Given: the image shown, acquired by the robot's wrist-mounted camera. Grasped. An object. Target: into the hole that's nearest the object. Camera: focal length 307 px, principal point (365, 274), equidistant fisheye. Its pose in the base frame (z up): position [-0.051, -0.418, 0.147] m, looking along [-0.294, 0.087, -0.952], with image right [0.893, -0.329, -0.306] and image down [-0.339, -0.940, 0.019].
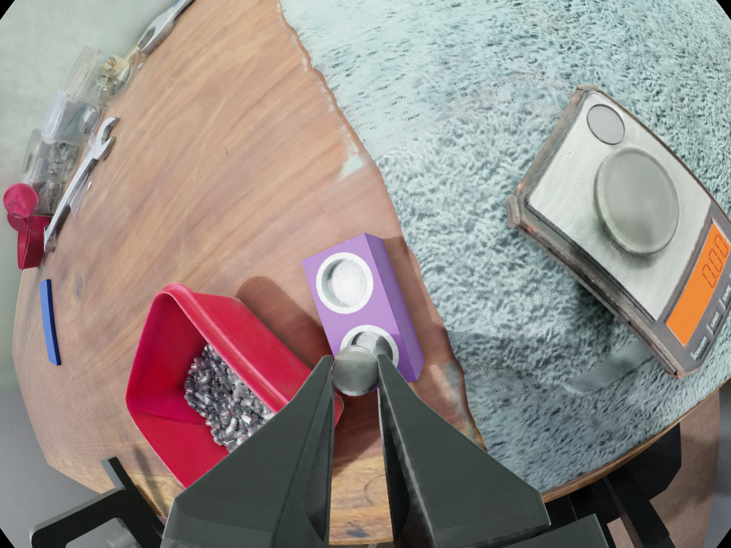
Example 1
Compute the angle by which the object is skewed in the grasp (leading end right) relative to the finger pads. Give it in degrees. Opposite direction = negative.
0
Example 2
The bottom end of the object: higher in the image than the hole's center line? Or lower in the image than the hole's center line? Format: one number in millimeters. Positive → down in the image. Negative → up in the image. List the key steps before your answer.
Leading end at (355, 366), hole at (368, 355)
Gap along the axis ≈ 15.4 mm
Pushed straight in, it lands at (367, 356)
Its miss has a component of 1.1 px down in the image
Scale that way ≈ 2.26 px/mm
Offset = 1.1 / 2.26 = 0.5 mm
So: 0.5
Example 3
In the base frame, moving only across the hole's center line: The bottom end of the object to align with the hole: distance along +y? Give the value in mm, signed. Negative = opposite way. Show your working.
Move right ≈ 0.4 mm, along [0.94, -0.35, 0.00]
Move down in the image ≈ -0.5 mm, along [-0.35, -0.94, 0.00]
y: 0.4 × -0.35 + -0.5 × -0.94 = 0.3 mm
So: 0.3
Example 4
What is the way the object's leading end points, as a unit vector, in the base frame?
[-0.34, 0.00, -0.94]
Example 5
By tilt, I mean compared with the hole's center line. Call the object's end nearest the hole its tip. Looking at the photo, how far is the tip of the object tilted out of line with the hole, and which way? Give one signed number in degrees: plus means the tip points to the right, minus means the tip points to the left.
-19°
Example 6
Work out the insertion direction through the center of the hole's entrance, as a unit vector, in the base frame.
[0.00, 0.00, -1.00]
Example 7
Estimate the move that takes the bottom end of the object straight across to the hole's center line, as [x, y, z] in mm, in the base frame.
[0.5, 0.3, 0.0]
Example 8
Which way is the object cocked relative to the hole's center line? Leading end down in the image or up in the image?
down
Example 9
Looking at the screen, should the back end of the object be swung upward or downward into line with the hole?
downward
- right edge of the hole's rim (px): (392, 356)
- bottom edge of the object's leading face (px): (355, 388)
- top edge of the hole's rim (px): (368, 330)
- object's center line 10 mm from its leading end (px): (355, 372)
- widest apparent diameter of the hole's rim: 49 px
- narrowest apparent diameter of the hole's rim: 45 px
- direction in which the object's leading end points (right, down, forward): [-0.02, 0.10, 0.99]
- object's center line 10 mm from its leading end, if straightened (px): (345, 375)
